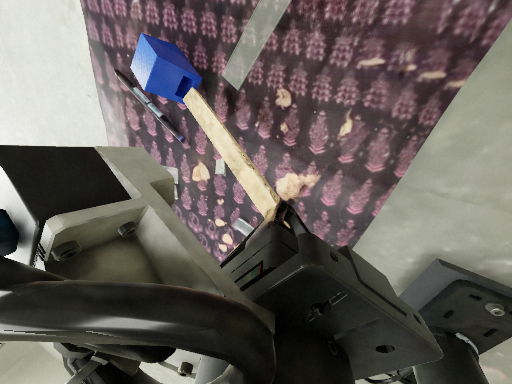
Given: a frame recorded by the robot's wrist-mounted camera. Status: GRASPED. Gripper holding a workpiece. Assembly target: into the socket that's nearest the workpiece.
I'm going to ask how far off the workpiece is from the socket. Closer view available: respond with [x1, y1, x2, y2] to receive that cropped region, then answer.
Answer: [150, 60, 250, 160]
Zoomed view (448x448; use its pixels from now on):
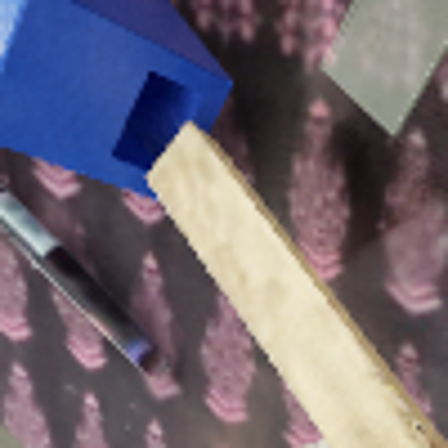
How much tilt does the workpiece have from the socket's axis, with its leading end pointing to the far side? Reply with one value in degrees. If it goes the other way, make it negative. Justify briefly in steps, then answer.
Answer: If it were straight, the workpiece would be seen about 40° from end-on
It's seen about 38° from end-on
Its back end leans 40 - 38 = 2° to the near side, so its leading end points to the far side
Answer: 2
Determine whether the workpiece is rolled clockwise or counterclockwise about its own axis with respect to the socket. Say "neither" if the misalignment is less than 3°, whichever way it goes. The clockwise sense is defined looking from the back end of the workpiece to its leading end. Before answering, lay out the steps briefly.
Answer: Across its leading end, its midline runs from (159, 188) to (203, 131)
Matched to the socket, that would run from (165, 191) to (197, 127)
So it's rolled about 12° clockwise
Answer: clockwise
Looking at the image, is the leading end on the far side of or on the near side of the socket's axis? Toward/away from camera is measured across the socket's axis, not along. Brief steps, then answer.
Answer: Leading end at (181, 160), socket at (157, 126)
Gap along the axis ≈ 2.9 mm
Pushed straight in, it lands at (176, 153)
Its miss has a component of 33.1 px to the far side
Scale that way ≈ 3.52 px/mm
Offset = 33.1 / 3.52 = 9.4 mm
Answer: far side
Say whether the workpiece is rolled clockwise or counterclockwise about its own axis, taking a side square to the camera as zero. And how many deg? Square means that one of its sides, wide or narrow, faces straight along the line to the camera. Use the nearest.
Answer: counterclockwise, 17°
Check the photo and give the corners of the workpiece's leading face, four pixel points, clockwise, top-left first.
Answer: (187, 119), (218, 143), (175, 198), (143, 177)
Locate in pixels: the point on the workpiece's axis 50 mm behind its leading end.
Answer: (266, 277)
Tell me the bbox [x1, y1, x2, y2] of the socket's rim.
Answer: [109, 69, 204, 177]
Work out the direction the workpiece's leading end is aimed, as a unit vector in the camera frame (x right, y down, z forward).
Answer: [-0.54, -0.76, 0.36]
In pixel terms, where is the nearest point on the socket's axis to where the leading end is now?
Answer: (162, 133)
